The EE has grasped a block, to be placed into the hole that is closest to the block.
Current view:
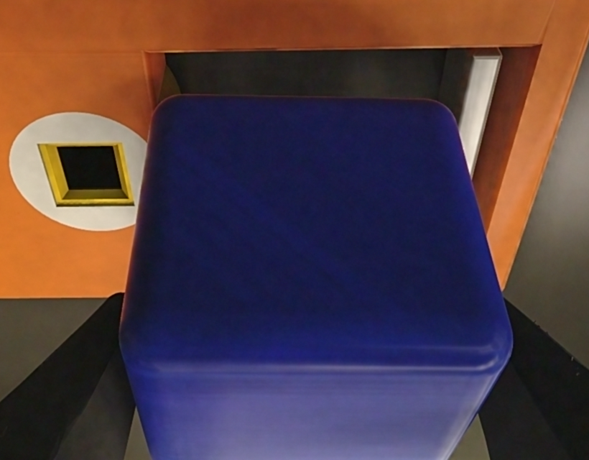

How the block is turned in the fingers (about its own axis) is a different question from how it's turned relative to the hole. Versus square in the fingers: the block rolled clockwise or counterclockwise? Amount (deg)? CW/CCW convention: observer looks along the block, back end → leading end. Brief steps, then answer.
Across its leading end, its midline runs from [170, 182] to [421, 185]
Square in the fingers, that would run from [170, 187] to [422, 181]
So it's rolled about 3° clockwise
Answer: Clockwise, 3°
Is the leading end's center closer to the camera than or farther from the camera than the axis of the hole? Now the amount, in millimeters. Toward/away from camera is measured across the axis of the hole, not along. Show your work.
Leading end at [296, 184], hole at [332, 173]
Gap along the axis ≈ 5.0 mm
Pushed straight in, it lands at [295, 163]
Its miss has a component of 12.2 px closer to the camera
Scale that way ≈ 4.81 px/mm
Offset = 12.2 / 4.81 = 2.5 mm
Answer: Closer, 2.5 mm
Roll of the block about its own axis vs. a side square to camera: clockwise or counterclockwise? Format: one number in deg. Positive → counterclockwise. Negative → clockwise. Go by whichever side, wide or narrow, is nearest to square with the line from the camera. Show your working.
Across its leading end, its midline runs from [170, 182] to [421, 185]
Square to the camera, that would run from [171, 190] to [423, 177]
So it's rolled about 5° clockwise
Answer: -5
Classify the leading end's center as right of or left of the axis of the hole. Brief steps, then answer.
Leading end at [296, 184], hole at [332, 173]
Gap along the axis ≈ 5.0 mm
Pushed straight in, it lands at [295, 163]
Its miss has a component of 36.2 px left
Scale that way ≈ 6.2 px/mm
Offset = 36.2 / 6.2 = 5.8 mm
Answer: Left
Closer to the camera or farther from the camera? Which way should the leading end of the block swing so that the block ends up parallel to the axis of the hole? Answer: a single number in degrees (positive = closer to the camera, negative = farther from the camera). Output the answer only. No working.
-7
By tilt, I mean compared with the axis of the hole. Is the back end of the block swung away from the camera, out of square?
Yes
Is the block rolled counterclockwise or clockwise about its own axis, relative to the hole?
Clockwise
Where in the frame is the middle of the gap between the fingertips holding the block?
[298, 301]
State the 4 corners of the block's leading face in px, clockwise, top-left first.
[158, 86], [449, 90], [399, 258], [178, 255]
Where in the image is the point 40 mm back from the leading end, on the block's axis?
[307, 431]
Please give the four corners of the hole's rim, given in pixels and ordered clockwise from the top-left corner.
[143, 52], [539, 46], [476, 265], [177, 268]
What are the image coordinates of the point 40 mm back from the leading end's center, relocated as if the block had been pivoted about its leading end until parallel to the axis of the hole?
[306, 412]
